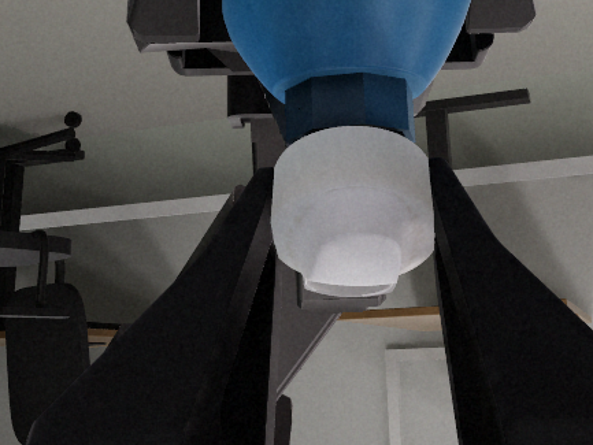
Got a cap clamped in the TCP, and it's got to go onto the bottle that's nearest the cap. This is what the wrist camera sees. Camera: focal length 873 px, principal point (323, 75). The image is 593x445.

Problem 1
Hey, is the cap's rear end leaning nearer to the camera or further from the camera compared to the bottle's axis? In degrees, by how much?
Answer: 26 degrees nearer
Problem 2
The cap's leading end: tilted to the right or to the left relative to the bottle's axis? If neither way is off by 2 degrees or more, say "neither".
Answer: neither
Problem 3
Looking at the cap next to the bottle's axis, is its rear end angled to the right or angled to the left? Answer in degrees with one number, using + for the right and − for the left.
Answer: -1
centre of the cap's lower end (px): (352, 178)
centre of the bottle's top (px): (351, 141)
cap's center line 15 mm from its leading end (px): (354, 242)
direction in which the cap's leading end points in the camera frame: [0.01, -0.71, 0.70]
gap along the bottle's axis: 7.6 mm
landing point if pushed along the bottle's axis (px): (351, 141)
